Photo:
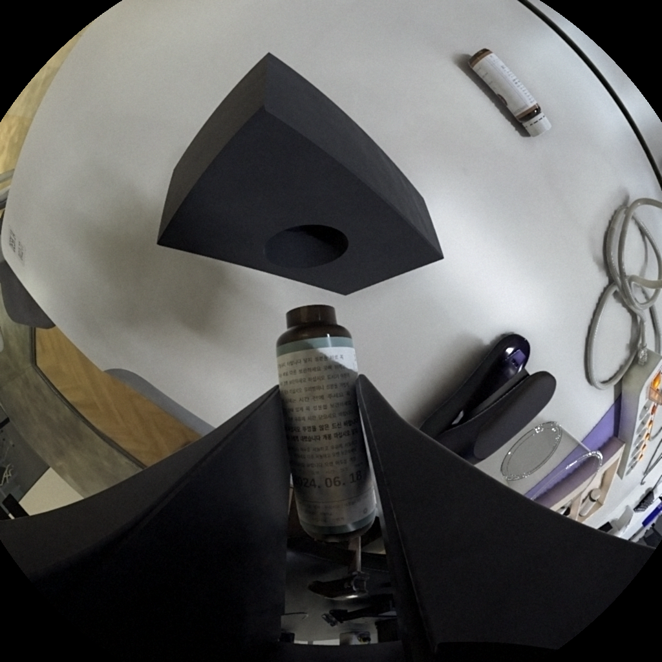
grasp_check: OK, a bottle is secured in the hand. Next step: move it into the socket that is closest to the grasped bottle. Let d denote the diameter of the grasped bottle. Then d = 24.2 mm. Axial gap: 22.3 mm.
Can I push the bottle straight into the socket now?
Yes. It's lined up and straight, so slide it straight in.
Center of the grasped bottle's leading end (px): (310, 313)
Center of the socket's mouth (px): (306, 249)
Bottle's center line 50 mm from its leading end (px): (331, 471)
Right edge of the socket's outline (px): (348, 245)
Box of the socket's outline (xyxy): [263, 224, 348, 268]
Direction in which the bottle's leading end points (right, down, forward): [-0.13, -0.97, 0.22]
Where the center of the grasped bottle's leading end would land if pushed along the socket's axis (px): (303, 252)
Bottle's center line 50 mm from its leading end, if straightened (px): (331, 470)
